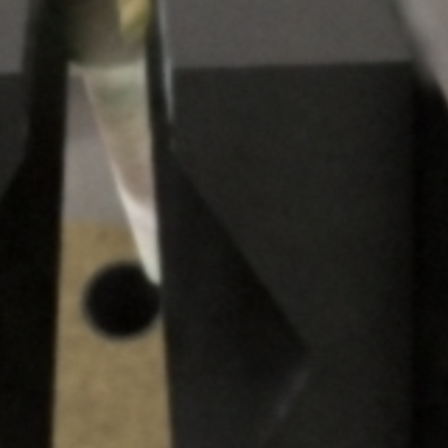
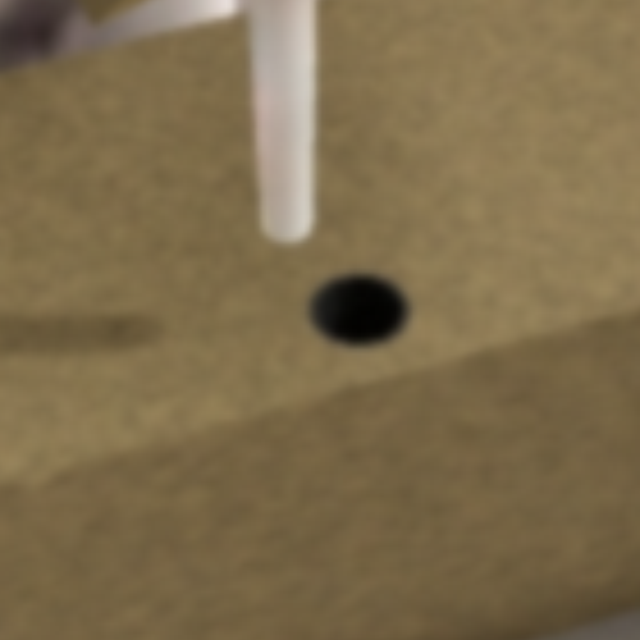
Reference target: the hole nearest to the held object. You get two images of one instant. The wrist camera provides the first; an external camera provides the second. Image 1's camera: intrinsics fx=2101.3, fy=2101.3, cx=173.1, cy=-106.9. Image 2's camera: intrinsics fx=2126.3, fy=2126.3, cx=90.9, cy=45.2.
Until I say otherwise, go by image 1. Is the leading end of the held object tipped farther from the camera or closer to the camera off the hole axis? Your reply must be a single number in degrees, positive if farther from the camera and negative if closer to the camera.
-2
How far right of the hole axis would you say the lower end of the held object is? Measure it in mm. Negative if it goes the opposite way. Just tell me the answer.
3.9
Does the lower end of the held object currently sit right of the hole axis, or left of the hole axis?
Right
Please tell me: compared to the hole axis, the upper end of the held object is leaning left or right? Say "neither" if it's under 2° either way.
neither
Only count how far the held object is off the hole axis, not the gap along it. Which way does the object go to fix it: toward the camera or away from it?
Away from the camera, 2.5 mm.
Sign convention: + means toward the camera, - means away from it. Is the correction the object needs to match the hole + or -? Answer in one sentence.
The correction is -.
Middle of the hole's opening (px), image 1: [123, 300]
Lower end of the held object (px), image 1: [167, 266]
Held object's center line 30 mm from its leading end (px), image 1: [118, 59]
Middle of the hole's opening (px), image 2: [359, 309]
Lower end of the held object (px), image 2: [287, 224]
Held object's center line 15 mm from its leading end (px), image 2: [279, 55]
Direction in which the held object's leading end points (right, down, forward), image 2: [0.09, 0.74, 0.66]
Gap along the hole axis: 9.4 mm
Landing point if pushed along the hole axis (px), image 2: [292, 322]
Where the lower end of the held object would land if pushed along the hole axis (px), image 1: [180, 314]
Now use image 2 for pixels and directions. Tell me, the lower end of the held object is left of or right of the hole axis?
Left
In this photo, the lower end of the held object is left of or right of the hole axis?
Left
